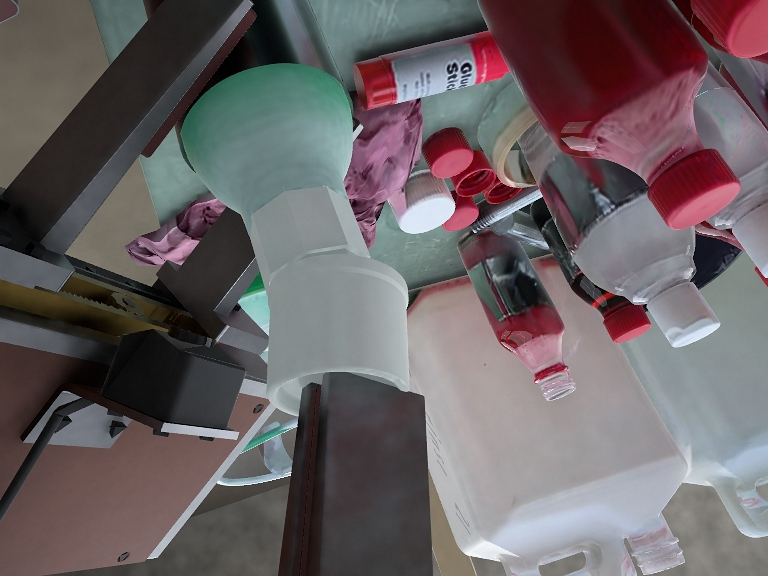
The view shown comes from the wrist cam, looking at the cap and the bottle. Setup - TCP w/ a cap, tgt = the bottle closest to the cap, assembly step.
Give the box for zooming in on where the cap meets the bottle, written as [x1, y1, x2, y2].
[220, 160, 500, 440]
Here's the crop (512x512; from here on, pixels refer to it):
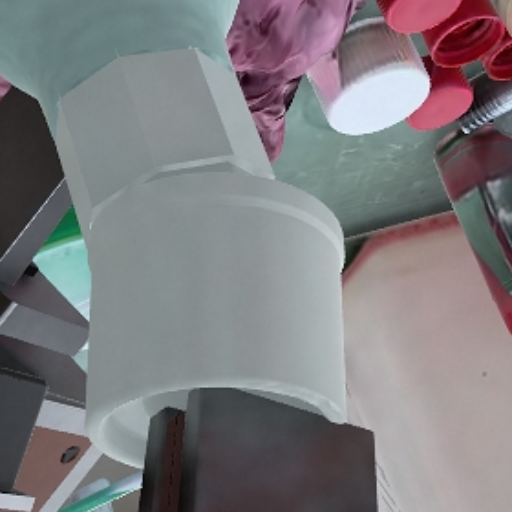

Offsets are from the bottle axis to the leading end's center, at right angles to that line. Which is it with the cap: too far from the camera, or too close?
Too close to the camera, 4 mm.

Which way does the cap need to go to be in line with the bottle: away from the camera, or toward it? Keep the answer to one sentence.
It needs to go away from the camera.

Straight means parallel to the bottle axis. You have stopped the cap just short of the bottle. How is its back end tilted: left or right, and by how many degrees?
Left, 17°

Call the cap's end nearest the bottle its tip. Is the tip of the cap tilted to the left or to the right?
The tip is tilted to the right.

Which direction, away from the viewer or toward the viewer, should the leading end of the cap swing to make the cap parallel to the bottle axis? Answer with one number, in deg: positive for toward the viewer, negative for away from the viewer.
+6
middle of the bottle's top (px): x=181, y=213
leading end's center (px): x=216, y=235
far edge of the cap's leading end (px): x=232, y=295
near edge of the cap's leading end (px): x=197, y=164
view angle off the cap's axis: 59°
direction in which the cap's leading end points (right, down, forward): [-0.04, -0.85, 0.52]
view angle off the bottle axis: 62°
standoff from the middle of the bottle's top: 7 mm
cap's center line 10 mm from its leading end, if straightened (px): x=241, y=306
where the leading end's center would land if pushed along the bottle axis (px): x=201, y=191
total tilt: 18°
